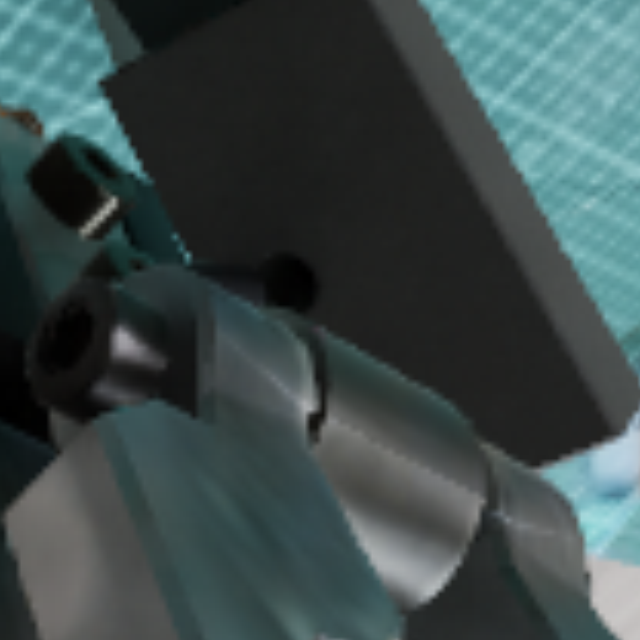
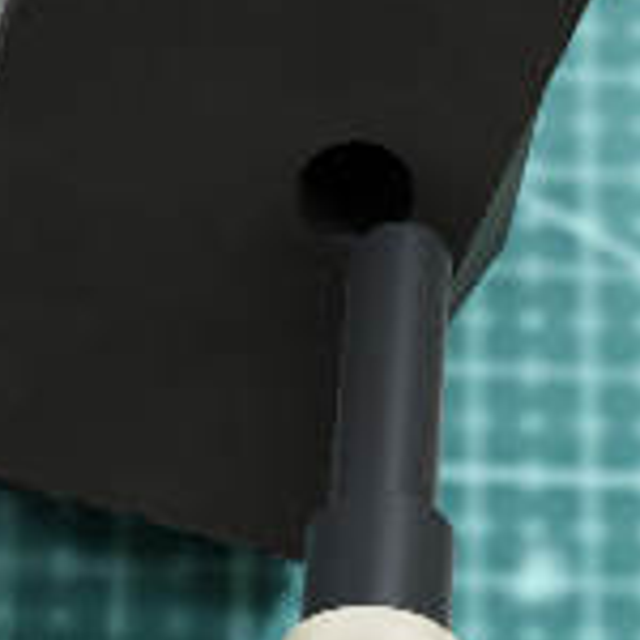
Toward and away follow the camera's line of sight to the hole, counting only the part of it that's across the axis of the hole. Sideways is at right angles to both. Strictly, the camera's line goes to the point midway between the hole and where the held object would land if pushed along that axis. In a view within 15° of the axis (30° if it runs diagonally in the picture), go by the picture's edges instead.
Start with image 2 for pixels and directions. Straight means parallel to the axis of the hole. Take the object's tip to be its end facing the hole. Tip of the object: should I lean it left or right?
Left.

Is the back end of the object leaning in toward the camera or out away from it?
away

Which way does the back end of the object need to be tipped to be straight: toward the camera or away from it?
The back end needs to be tipped toward the camera.

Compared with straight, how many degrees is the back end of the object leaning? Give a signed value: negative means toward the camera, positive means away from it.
+13°

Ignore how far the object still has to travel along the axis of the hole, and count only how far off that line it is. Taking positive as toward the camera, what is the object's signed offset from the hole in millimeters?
-3 mm

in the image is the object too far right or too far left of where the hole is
too far right

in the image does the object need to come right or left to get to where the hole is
left
